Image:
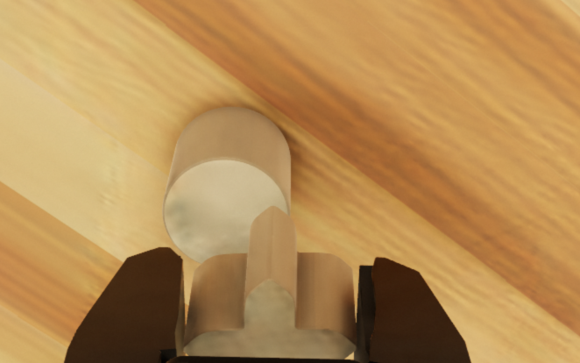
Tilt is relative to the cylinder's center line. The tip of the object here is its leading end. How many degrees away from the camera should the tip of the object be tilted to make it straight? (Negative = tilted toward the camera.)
6°

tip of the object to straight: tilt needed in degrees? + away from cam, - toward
+6°

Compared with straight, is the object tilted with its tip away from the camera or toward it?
It's tilted with its tip toward the camera.

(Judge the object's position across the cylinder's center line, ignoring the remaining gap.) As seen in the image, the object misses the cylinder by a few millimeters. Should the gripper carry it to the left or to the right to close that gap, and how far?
To the left, 11 mm

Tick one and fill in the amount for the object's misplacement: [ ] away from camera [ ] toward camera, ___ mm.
Away from camera, 2 mm

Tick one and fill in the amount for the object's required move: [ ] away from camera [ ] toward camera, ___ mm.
Toward camera, 2 mm

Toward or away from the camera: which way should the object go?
Toward the camera
